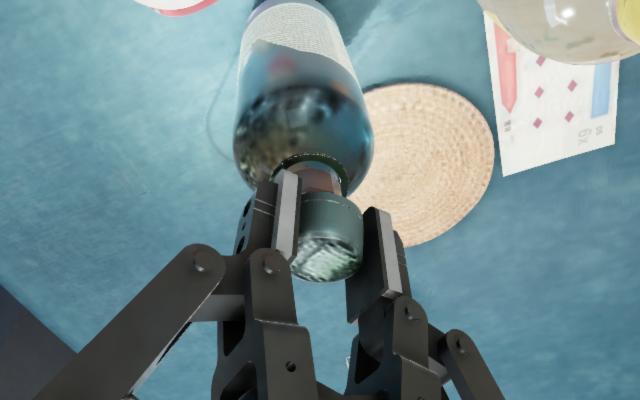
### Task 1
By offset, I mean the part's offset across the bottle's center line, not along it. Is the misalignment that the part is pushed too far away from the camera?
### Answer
No
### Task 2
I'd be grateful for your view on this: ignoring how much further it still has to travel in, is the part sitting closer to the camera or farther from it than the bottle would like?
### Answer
closer
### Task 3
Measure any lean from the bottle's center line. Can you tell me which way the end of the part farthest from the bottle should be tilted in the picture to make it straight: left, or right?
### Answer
Right
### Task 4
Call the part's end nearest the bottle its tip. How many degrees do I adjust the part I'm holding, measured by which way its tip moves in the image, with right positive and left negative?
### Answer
-10°
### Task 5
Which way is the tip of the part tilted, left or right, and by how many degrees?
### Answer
Right, 10 degrees
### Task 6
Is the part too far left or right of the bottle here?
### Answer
right
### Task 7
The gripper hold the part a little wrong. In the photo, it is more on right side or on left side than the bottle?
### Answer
Right side
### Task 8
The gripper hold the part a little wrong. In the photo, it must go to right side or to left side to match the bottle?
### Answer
Left side
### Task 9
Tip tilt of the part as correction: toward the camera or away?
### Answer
As correction, the tip should be tilted 12° away from the camera.
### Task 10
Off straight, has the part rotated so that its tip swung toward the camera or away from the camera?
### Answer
Toward the camera
